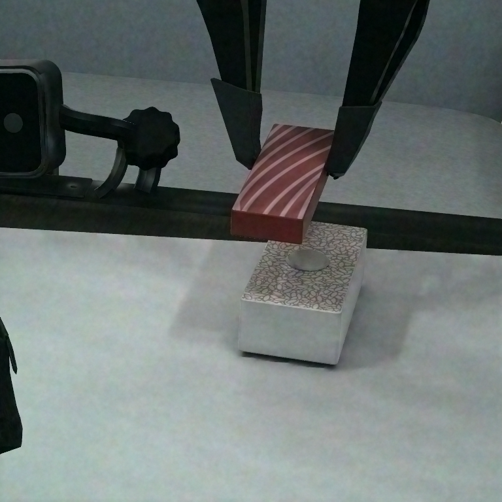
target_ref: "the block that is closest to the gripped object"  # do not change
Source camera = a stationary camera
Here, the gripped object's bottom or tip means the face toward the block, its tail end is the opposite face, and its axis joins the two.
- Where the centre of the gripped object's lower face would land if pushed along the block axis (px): (281, 259)
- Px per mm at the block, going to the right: 2.8
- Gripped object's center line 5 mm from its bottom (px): (286, 180)

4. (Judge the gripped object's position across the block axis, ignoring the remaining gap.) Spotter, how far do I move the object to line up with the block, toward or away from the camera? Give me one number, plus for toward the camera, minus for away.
-2 mm
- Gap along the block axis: 26 mm

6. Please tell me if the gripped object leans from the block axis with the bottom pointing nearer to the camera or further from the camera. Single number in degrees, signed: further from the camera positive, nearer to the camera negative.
2

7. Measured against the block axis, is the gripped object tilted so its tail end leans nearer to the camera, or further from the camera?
Nearer
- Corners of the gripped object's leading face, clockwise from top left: (272, 146), (337, 154), (301, 245), (229, 236)
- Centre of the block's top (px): (308, 258)
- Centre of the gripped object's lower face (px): (286, 193)
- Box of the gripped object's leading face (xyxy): [229, 146, 337, 245]

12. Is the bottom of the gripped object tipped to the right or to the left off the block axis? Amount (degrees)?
Right, 1°
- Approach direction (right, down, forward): [-0.05, 0.90, 0.43]
